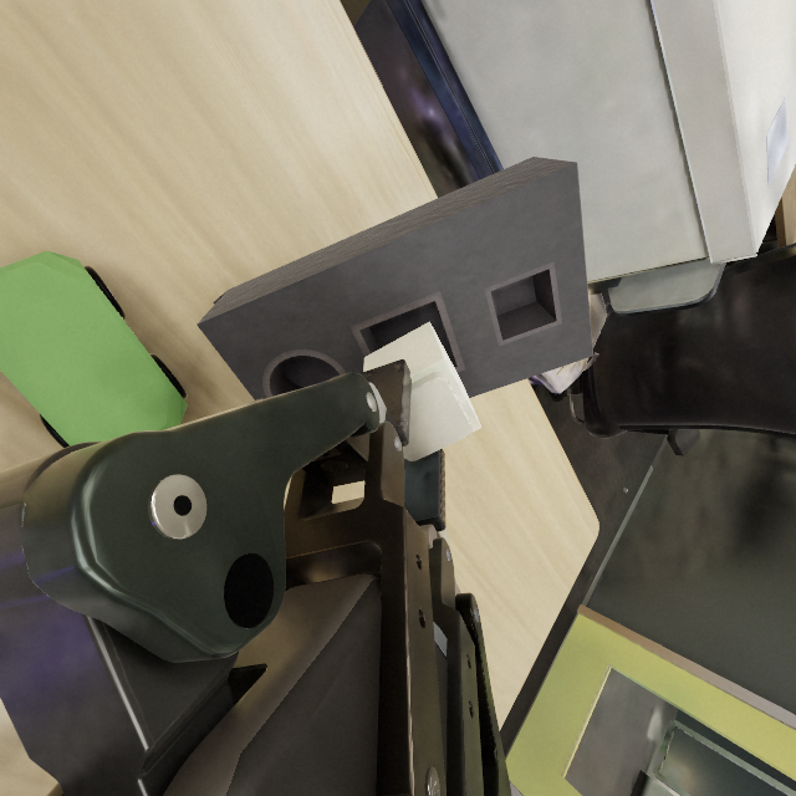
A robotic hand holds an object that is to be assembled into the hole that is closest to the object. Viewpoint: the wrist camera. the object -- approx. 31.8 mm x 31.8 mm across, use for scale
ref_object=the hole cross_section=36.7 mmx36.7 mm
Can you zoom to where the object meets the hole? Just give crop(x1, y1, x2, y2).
crop(300, 260, 500, 460)
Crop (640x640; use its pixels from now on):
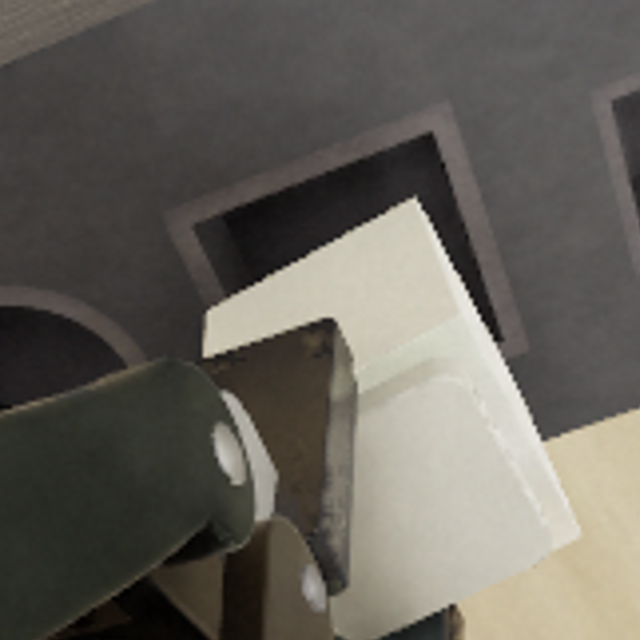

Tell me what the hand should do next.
Tilt the object's tail end 6° farther from the camera, pivoting on its leading end. Twist it 8° clockwise, as seen from its tail end. Then push it straight in.

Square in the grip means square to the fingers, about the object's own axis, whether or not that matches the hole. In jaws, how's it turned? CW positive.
-7°

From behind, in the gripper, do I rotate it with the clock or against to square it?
with
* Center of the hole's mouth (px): x=354, y=285
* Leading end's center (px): x=364, y=348
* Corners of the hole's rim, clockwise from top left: x=190, y=225, x=432, y=130, x=504, y=341, x=286, y=419
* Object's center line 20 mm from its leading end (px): x=378, y=417
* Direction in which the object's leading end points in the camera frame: [-0.05, -0.49, 0.87]
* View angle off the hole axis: 28°
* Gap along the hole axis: 18 mm
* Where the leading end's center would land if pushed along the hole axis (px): x=352, y=288
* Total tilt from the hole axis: 6°
